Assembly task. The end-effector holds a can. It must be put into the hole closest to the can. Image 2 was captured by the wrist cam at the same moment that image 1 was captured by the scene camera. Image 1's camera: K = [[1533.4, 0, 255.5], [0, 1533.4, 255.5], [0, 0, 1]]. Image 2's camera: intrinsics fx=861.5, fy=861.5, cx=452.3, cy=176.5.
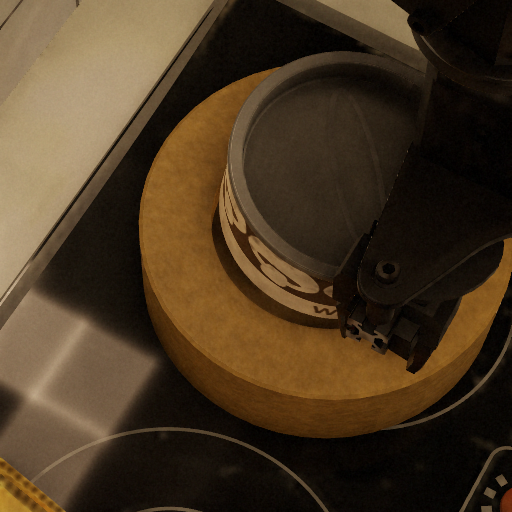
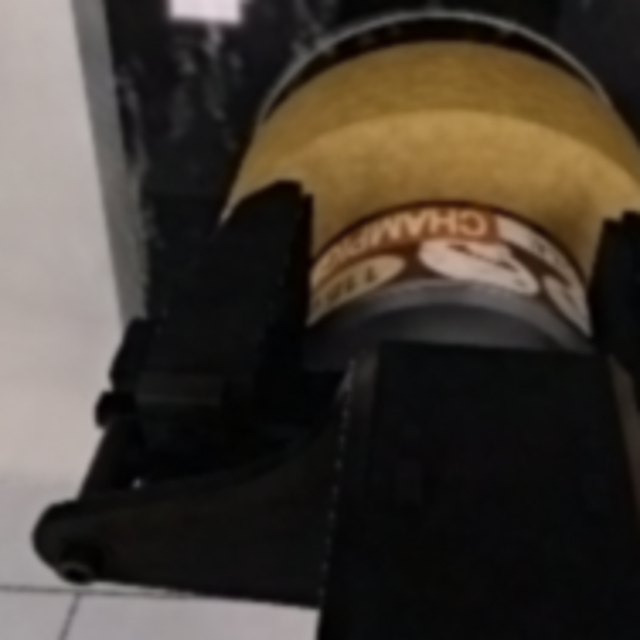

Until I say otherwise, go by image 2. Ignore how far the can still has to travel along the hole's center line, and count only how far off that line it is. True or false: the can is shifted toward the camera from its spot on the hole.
True
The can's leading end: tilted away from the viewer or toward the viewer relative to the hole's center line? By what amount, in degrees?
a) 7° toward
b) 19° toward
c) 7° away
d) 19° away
c
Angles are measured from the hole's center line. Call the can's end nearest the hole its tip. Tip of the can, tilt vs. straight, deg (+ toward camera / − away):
-7°
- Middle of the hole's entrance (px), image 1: (327, 221)
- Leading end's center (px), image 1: (333, 211)
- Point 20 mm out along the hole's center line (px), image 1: (333, 187)
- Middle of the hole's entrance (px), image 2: (445, 320)
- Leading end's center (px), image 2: (441, 336)
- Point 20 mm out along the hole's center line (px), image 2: (444, 389)
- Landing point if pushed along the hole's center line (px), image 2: (442, 317)
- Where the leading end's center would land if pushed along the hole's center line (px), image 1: (331, 220)
